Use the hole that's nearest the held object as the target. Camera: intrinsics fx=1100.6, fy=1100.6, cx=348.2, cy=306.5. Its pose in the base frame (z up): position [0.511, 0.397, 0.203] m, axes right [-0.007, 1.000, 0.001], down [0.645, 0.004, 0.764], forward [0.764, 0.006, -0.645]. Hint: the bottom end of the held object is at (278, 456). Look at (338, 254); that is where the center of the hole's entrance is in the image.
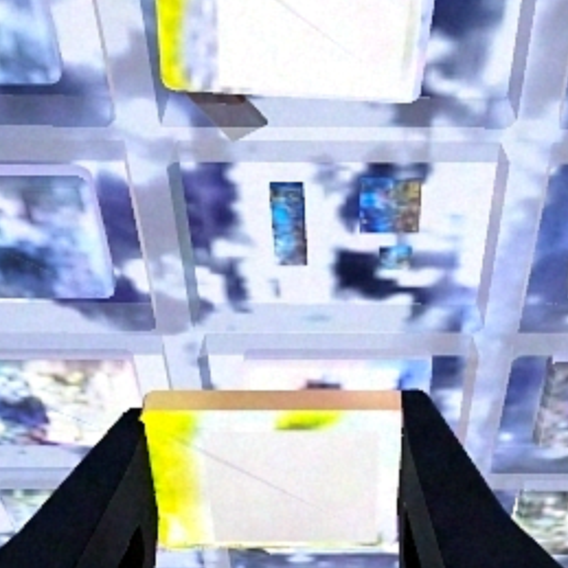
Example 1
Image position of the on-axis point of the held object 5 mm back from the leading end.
(276, 486)
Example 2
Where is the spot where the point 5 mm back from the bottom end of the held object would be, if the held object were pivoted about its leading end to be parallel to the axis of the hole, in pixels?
(276, 490)
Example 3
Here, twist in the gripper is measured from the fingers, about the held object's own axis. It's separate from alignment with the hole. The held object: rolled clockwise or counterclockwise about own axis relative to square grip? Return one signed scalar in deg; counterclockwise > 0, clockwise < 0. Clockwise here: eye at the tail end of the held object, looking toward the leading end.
0
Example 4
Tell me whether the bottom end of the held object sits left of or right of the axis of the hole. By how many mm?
left, 8 mm
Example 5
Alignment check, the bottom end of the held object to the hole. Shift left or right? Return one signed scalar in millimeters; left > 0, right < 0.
-8
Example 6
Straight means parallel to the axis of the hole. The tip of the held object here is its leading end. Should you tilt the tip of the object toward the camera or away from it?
toward
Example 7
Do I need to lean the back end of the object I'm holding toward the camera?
No.
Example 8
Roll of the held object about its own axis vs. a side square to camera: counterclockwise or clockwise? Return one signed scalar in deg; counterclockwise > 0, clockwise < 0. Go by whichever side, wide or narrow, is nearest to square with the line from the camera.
4
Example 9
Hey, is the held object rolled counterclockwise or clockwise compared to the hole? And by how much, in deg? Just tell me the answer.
0°
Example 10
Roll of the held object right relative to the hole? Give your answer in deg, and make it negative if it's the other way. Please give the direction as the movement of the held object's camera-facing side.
0
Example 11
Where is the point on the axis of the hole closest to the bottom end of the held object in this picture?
(336, 441)
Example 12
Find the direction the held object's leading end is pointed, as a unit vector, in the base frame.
[0.16, -0.01, -0.99]
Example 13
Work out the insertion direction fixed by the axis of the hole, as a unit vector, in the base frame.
[0.00, 0.00, -1.00]
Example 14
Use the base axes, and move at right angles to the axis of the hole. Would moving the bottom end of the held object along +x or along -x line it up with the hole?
-x
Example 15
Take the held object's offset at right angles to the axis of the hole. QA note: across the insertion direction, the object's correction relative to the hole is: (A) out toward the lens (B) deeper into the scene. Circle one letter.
A
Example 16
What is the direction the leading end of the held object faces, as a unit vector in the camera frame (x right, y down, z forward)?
[-0.01, -0.65, 0.76]
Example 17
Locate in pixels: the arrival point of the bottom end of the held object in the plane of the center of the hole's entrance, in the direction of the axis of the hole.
(286, 270)
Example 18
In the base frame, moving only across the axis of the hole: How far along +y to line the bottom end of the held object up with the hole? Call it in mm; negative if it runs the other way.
8
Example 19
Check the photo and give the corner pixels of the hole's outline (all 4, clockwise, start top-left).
(165, 161), (510, 162), (483, 332), (192, 331)
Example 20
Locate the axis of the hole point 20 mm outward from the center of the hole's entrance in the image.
(337, 362)
